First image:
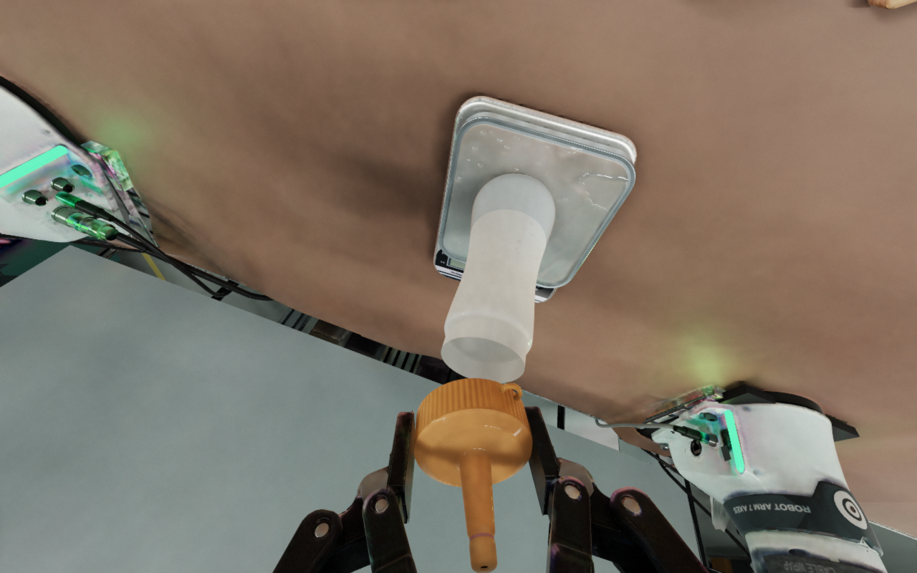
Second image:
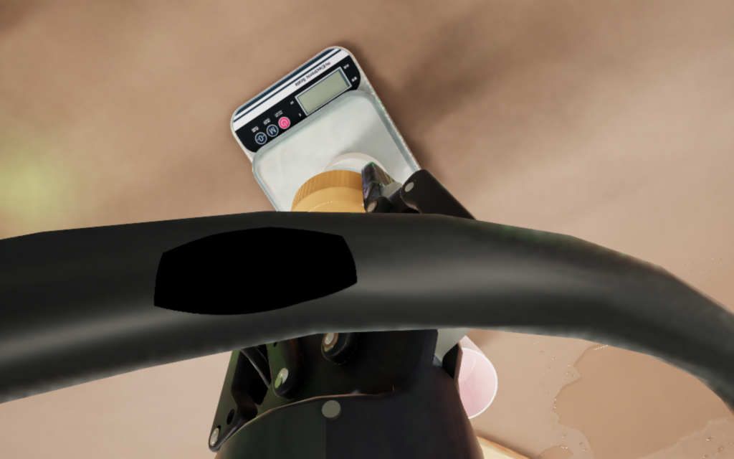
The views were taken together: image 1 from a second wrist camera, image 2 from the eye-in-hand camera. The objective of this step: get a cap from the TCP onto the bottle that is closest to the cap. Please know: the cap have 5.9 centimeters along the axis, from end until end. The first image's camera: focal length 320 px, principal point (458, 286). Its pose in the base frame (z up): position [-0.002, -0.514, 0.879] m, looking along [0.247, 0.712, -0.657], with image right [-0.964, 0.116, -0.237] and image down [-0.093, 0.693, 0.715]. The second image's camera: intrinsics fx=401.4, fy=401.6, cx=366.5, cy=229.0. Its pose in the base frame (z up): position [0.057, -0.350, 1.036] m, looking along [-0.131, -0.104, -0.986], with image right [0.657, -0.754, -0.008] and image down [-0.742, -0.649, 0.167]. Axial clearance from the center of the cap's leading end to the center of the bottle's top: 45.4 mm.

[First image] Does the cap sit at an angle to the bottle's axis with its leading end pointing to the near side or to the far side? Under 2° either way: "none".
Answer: far side

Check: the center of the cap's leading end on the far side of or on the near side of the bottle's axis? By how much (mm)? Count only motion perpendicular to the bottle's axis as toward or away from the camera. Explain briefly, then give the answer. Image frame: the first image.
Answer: Leading end at (470, 418), bottle at (485, 342)
Gap along the axis ≈ 45.4 mm
Pushed straight on, it lands at (487, 342)
Its miss has a component of 0.5 px to the near side
Scale that way ≈ 0.94 px/mm
Offset = 0.5 / 0.94 = 0.5 mm
So: near side, 0.5 mm

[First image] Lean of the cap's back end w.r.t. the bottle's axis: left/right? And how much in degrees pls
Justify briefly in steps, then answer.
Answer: Leading end at (470, 418)
50 mm back along its center line: (481, 536)
If it were straight, that would be at (443, 545)
The difference has a component of 33.5 px right
At about 2.75 px/mm, that's 33.5 / 2.75 = 12.2 mm
Its back end leans asin(12.2 / 50) = 14° that way, so its leading end points left
So: right, 14°
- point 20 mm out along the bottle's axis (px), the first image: (478, 372)
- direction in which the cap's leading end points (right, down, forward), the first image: [-0.04, -0.46, 0.89]
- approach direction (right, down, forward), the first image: [0.24, -0.72, 0.66]
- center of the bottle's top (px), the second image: (347, 203)
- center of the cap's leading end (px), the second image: (341, 214)
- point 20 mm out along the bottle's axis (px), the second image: (345, 207)
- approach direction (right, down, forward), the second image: [0.01, -0.17, 0.99]
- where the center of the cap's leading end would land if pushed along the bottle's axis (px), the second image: (346, 205)

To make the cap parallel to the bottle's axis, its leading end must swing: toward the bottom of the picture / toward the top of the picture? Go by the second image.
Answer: down

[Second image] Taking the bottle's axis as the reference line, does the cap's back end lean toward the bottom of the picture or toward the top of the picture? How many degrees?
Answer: down, 25°
